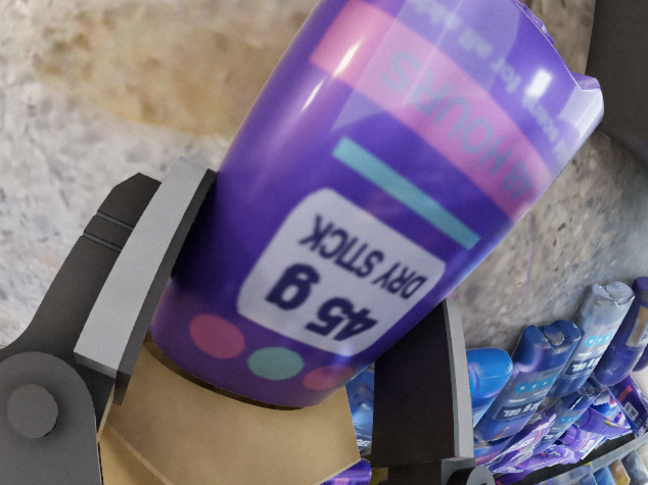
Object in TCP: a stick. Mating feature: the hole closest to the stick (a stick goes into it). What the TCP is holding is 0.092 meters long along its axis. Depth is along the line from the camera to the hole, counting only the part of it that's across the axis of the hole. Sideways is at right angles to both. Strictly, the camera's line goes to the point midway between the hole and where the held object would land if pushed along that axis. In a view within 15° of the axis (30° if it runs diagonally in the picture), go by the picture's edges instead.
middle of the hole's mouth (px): (233, 352)
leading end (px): (248, 350)
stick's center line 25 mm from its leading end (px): (301, 285)
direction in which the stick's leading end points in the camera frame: [-0.50, 0.65, 0.57]
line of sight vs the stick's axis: 44°
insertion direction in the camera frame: [-0.54, 0.69, 0.48]
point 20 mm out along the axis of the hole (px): (273, 301)
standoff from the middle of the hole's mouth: 4.0 mm
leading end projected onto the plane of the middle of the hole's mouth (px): (241, 359)
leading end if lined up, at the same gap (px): (240, 343)
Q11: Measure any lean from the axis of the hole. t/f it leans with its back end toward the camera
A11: true
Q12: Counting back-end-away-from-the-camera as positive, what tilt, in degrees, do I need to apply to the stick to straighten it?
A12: 6 degrees
